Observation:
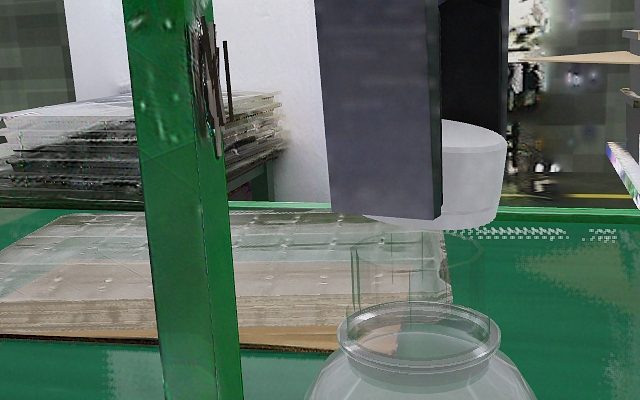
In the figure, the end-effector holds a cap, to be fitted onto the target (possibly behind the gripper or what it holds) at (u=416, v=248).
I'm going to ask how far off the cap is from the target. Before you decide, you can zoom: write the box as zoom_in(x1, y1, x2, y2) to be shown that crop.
zoom_in(300, 100, 560, 360)
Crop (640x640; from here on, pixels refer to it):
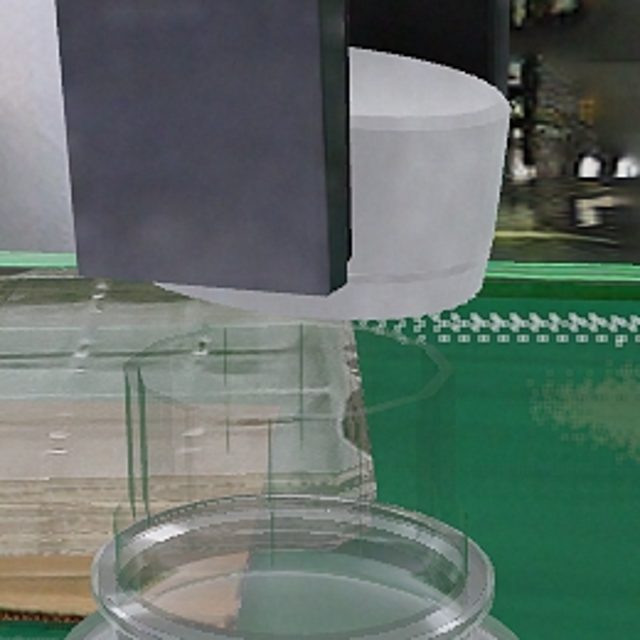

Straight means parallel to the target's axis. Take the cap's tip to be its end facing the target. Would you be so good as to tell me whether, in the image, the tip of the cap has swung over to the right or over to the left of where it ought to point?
It has swung 8° over to the left.

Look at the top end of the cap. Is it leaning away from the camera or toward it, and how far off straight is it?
Toward the camera, 3 degrees

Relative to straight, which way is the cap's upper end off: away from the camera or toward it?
Its upper end is off toward the camera.
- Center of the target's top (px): (286, 366)
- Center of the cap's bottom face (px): (287, 255)
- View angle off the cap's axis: 74 deg
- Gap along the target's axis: 11.4 mm
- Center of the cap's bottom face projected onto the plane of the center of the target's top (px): (289, 365)
